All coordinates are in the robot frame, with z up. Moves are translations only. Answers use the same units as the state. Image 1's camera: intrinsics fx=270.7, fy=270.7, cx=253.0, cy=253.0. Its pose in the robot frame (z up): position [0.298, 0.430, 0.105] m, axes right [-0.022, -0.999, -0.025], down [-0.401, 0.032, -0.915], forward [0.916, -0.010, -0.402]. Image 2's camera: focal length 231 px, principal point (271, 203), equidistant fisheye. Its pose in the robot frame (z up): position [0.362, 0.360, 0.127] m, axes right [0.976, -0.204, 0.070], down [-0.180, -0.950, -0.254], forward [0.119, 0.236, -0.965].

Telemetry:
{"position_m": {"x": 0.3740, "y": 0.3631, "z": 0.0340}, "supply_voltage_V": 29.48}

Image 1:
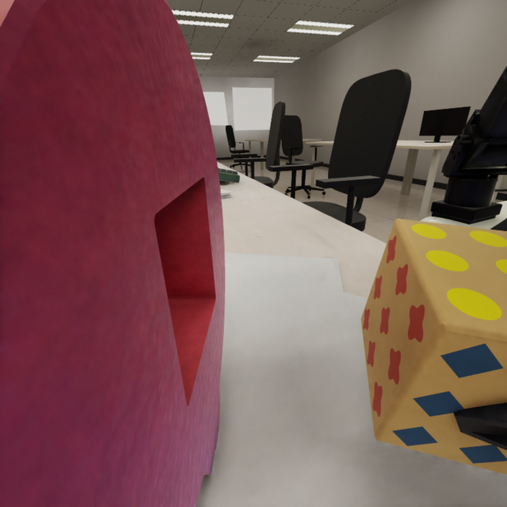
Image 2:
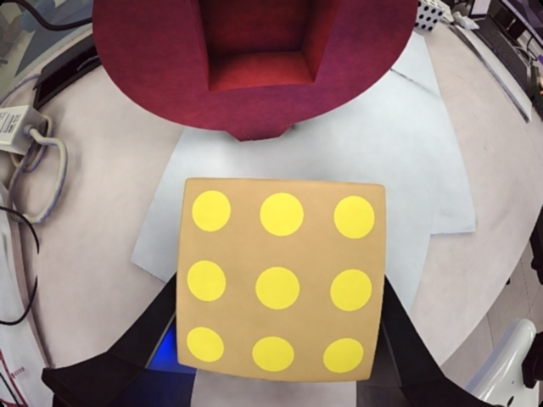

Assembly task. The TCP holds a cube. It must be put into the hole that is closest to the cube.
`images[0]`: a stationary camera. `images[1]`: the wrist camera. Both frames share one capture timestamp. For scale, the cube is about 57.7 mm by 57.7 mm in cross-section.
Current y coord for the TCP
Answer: 0.3631
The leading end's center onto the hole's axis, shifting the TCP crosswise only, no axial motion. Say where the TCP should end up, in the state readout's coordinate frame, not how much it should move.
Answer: {"x": 0.3756, "y": 0.3630, "z": 0.0535}
